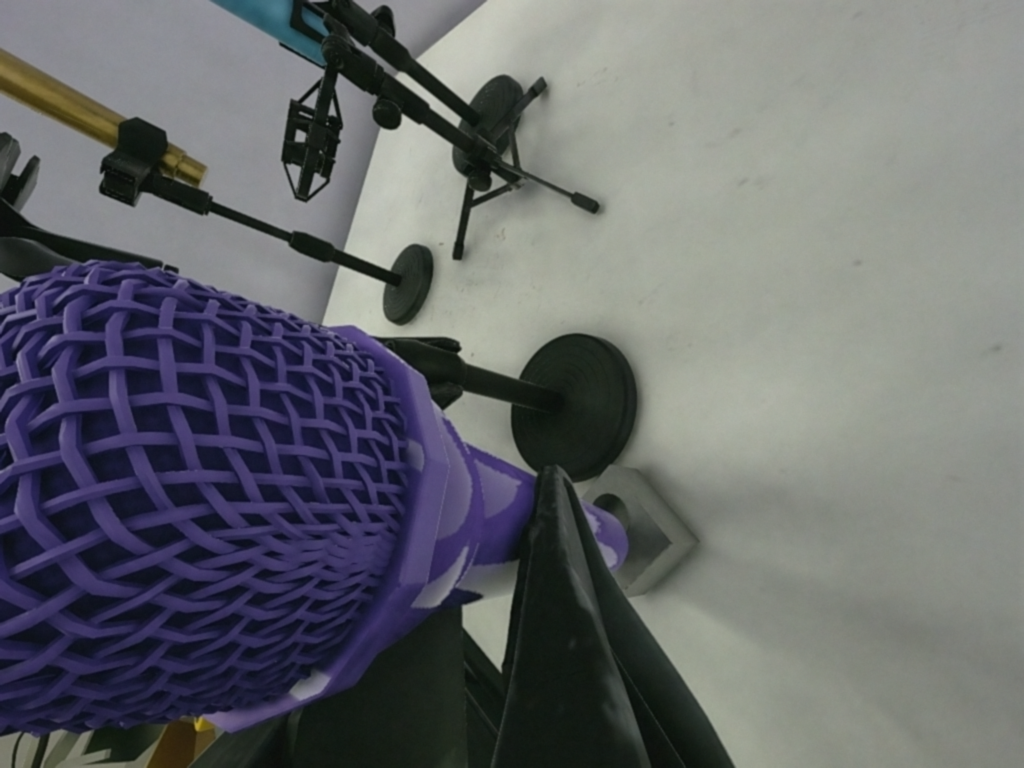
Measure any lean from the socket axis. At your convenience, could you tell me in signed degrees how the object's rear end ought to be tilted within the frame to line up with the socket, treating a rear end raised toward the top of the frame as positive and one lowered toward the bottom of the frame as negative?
-3.3°

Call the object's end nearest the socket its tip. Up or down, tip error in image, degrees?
Down 3.3°

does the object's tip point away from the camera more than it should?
yes

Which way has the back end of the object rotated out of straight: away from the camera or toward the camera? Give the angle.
Toward the camera, 23.3°

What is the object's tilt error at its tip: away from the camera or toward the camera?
The tip is off by 23.3° away from the camera.

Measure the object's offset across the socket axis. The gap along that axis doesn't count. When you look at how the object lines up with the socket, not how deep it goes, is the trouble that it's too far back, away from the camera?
No

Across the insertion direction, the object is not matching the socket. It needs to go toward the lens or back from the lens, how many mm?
Back from the lens, 4.7 mm.

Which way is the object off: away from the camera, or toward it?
toward

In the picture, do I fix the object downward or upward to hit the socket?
Fix it upward in the picture.
